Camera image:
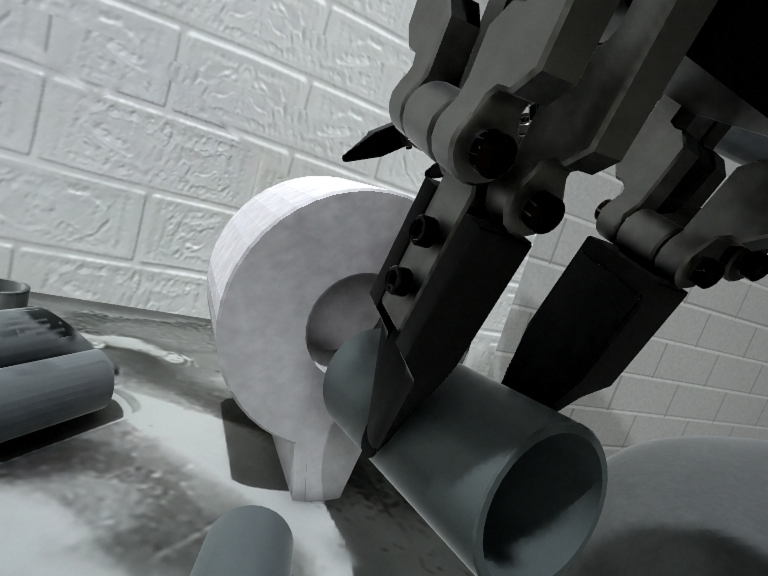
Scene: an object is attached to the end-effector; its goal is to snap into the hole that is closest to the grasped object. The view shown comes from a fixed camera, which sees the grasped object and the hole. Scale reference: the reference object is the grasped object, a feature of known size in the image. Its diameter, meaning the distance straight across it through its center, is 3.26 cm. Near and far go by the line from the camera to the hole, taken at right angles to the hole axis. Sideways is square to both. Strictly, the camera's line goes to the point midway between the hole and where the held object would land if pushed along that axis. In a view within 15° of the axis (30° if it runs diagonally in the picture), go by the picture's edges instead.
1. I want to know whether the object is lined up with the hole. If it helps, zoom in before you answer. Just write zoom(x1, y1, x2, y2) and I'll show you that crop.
zoom(150, 136, 590, 576)
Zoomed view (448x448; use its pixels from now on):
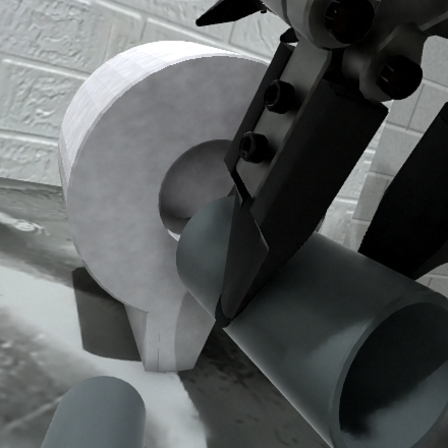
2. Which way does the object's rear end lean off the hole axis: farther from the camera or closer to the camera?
closer
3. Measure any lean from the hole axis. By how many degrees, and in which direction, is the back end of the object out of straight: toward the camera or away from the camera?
2°, toward the camera
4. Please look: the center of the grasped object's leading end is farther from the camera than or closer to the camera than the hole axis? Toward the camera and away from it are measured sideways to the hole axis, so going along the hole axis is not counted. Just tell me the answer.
farther
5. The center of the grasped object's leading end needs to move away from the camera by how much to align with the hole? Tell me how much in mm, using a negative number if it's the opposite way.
-12.1
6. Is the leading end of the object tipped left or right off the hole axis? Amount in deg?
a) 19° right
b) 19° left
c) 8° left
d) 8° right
c
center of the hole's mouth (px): (216, 196)
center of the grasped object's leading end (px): (227, 248)
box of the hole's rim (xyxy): [158, 139, 268, 249]
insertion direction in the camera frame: [-0.39, -0.28, 0.88]
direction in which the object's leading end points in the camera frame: [-0.47, -0.16, 0.87]
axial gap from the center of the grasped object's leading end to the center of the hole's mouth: 7.0 mm
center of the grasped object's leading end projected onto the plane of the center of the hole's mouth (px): (218, 238)
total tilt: 8°
